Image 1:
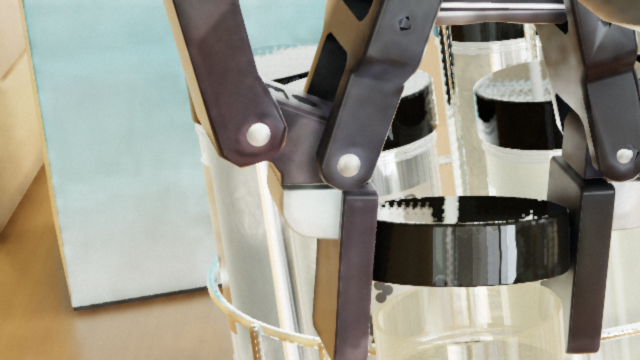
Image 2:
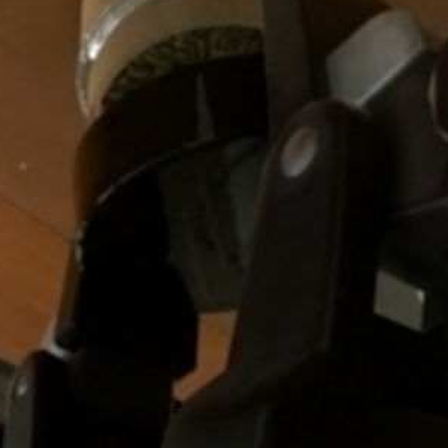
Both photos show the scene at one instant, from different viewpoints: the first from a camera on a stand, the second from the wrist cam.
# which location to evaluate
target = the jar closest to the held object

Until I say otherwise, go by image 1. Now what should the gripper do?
Swing the held object's rear end 4 degrees to the left and 10 degrees toward the viewer, pivoting on its leading end. Then slide it straight on.
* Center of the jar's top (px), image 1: (466, 310)
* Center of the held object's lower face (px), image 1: (461, 269)
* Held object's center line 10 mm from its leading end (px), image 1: (460, 221)
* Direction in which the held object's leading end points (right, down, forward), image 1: [0.02, 0.99, 0.12]
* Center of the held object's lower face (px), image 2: (227, 168)
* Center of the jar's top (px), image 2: (216, 129)
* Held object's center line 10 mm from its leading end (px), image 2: (241, 225)
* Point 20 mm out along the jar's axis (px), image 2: (237, 223)
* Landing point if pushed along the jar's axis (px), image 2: (218, 128)
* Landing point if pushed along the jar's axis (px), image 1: (465, 310)
